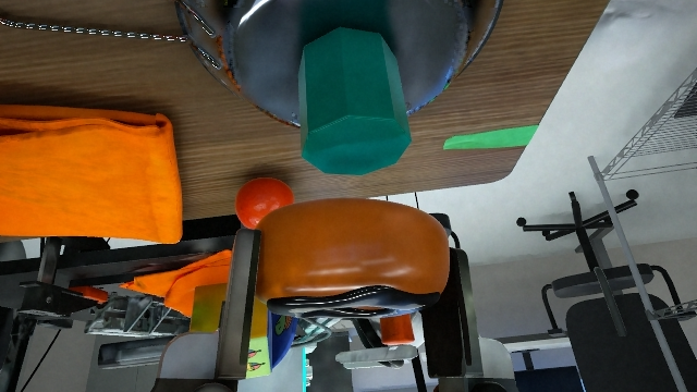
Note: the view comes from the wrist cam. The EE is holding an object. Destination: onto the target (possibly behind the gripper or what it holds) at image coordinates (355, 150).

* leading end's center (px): (350, 223)
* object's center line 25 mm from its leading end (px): (348, 302)
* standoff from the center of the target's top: 28.4 mm
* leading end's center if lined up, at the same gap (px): (363, 223)
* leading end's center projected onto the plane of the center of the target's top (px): (343, 150)
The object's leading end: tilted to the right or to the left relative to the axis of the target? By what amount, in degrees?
right, 6°
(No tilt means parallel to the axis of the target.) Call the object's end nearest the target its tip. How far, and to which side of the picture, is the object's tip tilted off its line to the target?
6° to the right
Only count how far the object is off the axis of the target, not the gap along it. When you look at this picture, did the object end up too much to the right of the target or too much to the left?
left
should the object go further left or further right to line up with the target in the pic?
further right
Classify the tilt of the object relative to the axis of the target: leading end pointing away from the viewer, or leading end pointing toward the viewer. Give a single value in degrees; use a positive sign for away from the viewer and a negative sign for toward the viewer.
-4
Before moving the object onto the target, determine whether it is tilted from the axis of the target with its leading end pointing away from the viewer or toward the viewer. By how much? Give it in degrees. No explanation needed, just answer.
toward, 4°
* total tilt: 7°
